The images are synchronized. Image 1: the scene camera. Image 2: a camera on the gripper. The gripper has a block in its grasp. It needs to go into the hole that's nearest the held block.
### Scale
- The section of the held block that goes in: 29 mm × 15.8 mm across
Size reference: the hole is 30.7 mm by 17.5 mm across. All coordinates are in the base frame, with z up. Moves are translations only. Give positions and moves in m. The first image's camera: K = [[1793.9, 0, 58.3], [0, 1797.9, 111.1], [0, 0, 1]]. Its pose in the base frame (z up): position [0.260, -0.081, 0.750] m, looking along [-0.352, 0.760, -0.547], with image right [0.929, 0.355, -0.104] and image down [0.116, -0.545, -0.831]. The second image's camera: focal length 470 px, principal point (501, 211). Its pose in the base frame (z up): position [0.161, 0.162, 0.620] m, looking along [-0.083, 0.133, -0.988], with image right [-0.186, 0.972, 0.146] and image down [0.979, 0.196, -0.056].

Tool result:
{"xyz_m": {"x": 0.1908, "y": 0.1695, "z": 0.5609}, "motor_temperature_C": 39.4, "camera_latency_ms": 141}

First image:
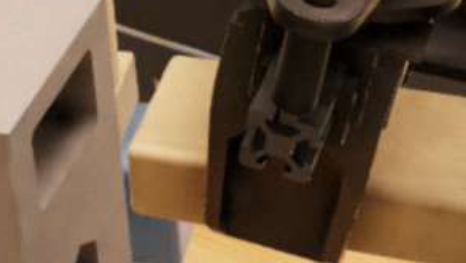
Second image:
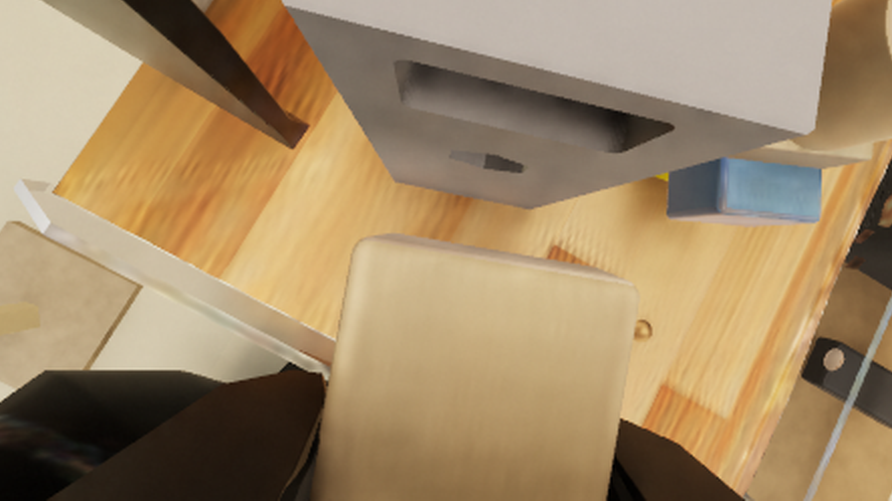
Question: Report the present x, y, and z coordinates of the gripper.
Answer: {"x": 0.1908, "y": 0.1695, "z": 0.5609}
